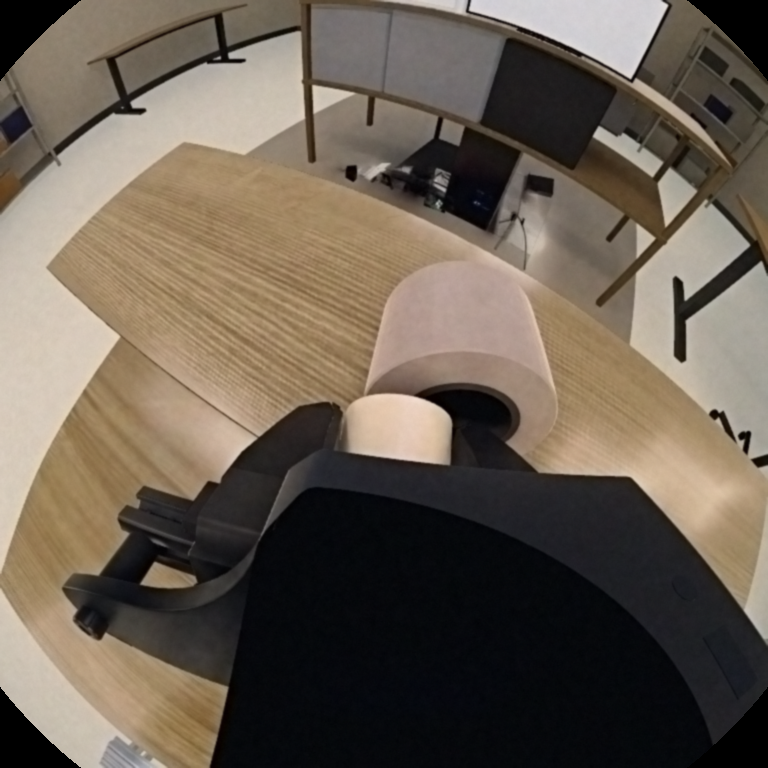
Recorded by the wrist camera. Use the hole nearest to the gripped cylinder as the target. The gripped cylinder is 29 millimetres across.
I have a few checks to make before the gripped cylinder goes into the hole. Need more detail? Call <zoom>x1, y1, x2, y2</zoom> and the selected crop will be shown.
<zoom>240, 260, 610, 630</zoom>
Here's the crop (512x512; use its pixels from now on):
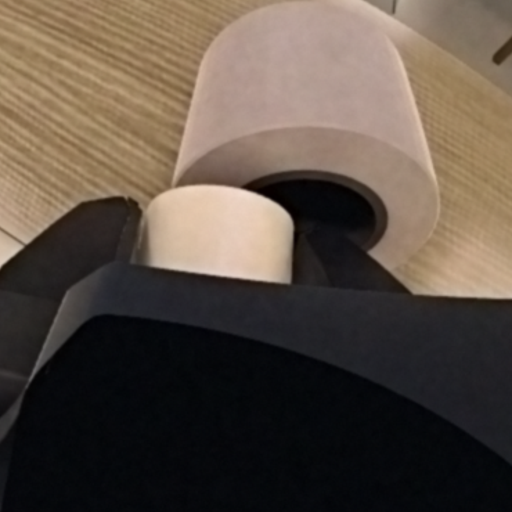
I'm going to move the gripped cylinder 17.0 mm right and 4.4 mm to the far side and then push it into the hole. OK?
Not yet. Tilt the gripped cylinder's tail end 9° to the near side, pivoting on its leading end. Then make that move, and push it straight in.
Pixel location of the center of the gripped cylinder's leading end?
x=219, y=221
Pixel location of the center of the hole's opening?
x=304, y=226
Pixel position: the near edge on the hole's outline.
x=312, y=179
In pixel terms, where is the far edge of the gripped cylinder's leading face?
x=223, y=250
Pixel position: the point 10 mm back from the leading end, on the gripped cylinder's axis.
x=214, y=269
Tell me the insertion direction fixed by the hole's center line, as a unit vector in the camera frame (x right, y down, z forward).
[0.14, -0.74, 0.66]
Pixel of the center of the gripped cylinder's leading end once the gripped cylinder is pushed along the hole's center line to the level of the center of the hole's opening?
x=221, y=208
